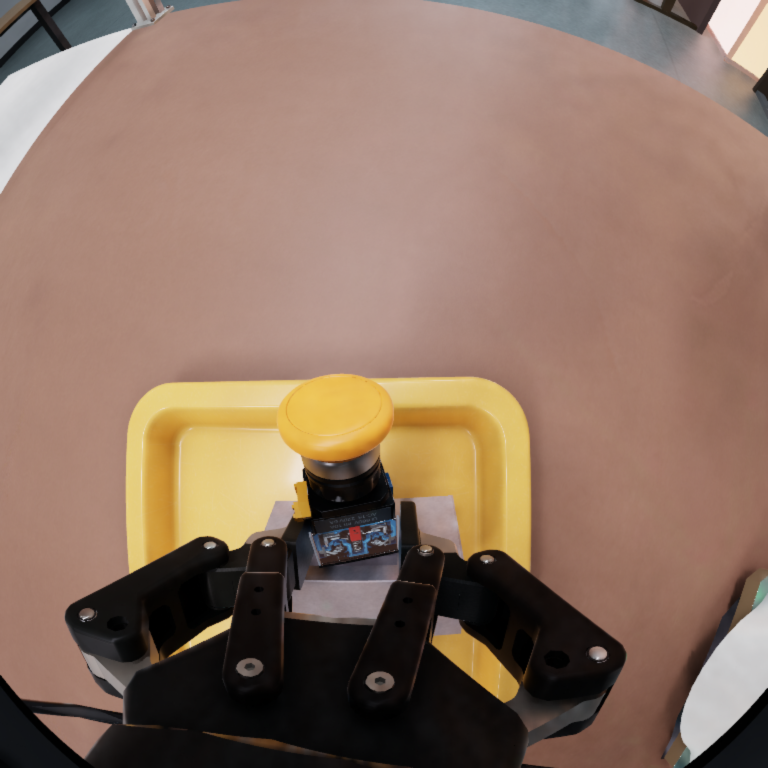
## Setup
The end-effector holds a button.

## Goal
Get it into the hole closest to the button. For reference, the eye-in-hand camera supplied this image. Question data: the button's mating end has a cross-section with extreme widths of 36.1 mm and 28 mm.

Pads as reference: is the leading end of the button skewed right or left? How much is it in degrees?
right, 2°

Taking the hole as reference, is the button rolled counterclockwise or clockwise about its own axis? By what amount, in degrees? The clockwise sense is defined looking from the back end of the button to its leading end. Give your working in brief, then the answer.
Across its leading end, its midline runs from (315, 542) to (392, 527)
Matched to the hole, that would run from (315, 534) to (393, 535)
So it's rolled about 14° counterclockwise
Final answer: counterclockwise, 14°

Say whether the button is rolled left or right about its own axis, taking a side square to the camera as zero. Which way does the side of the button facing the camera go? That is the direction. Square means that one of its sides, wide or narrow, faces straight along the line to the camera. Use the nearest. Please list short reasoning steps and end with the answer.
Across its leading end, its midline runs from (315, 542) to (392, 527)
Square to the camera, that would run from (315, 541) to (393, 529)
So it's rolled about 3° right
Final answer: right

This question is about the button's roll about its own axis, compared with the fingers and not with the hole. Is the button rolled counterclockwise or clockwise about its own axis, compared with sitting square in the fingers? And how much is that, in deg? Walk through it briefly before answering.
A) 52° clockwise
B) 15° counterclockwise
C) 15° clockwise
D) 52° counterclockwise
Across its leading end, its midline runs from (315, 542) to (392, 527)
Square in the fingers, that would run from (315, 534) to (393, 536)
So it's rolled about 15° counterclockwise
Final answer: B

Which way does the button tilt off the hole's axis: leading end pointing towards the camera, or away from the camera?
away

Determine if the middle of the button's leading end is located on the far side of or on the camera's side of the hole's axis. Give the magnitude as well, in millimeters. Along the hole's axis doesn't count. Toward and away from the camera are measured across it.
far side, 0.3 mm

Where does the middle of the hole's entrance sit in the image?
(355, 541)

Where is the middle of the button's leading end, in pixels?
(354, 535)

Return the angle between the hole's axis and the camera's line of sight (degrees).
45°

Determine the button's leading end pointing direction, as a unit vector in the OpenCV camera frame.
[0.04, 0.82, 0.58]

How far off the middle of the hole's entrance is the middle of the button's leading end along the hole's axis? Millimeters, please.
3.6 mm

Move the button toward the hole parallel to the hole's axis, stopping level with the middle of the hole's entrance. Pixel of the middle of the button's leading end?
(355, 540)
